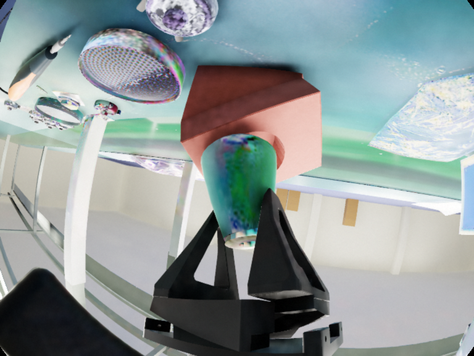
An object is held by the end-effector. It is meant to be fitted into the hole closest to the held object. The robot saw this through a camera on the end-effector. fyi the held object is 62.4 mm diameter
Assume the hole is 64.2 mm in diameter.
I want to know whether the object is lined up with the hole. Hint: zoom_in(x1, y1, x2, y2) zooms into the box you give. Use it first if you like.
zoom_in(100, 60, 320, 280)
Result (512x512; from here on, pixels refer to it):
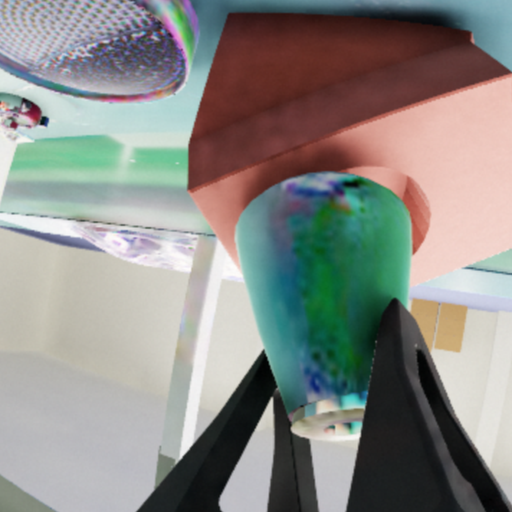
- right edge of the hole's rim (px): (430, 206)
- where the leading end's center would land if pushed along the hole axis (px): (318, 214)
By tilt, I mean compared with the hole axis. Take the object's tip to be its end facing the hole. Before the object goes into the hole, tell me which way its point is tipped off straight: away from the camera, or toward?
Toward
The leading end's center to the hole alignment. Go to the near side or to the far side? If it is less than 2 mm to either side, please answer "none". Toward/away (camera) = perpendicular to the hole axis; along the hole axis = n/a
far side
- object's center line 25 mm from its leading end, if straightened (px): (339, 279)
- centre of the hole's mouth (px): (355, 234)
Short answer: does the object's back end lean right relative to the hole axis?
no
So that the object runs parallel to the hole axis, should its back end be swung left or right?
right
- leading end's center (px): (322, 229)
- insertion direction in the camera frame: [-0.21, -0.71, 0.67]
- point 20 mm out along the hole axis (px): (369, 270)
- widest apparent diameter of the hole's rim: 162 px
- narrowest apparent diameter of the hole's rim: 115 px
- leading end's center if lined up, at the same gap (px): (360, 248)
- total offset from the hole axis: 19.5 mm
